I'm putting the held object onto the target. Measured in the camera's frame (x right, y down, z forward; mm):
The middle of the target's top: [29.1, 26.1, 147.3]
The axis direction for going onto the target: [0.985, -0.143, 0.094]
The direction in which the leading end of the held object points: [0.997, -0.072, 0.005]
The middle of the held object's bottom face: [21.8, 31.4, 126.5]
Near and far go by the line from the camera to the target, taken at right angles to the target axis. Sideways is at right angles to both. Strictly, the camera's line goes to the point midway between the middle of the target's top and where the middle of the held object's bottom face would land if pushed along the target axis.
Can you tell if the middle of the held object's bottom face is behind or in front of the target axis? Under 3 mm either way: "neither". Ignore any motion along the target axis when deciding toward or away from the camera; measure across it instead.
in front
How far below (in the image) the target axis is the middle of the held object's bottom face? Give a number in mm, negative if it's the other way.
+8.7
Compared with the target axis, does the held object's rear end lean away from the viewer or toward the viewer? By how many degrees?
away, 4°
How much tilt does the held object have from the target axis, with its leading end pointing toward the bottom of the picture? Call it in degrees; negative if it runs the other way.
+5
